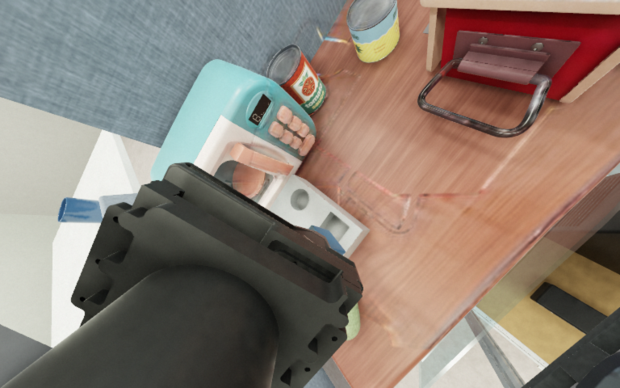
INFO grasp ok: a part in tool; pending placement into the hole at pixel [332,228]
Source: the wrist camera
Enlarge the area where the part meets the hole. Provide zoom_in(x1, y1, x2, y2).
zoom_in(270, 180, 390, 300)
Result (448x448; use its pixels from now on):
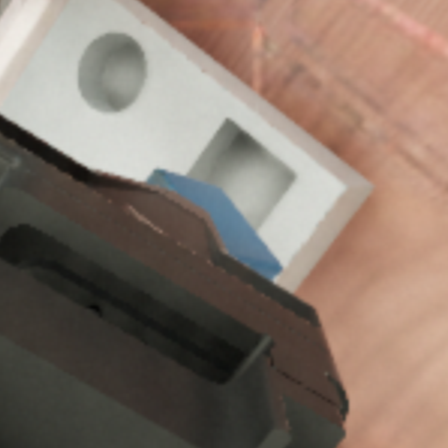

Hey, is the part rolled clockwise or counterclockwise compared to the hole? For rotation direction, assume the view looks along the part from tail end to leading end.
Clockwise

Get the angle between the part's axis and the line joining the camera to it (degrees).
34 deg

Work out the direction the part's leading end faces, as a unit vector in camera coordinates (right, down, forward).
[0.62, 0.31, 0.72]

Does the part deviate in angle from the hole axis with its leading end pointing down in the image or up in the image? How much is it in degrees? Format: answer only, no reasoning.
Down, 11 deg

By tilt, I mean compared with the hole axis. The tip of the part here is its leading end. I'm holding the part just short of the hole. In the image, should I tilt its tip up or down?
Up

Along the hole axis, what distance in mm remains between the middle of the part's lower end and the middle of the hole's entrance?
Hard to tell at this size: probably 27 to 52 mm. A closer look would settle it.

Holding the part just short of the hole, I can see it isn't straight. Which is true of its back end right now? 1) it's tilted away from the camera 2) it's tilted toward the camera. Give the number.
1

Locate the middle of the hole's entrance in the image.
(234, 182)

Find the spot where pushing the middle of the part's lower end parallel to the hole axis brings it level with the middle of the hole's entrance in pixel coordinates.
(262, 253)

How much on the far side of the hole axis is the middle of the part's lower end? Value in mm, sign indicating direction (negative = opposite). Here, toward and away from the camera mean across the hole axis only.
-6

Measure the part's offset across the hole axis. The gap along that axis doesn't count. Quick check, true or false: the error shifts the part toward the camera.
True

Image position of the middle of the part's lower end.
(216, 264)
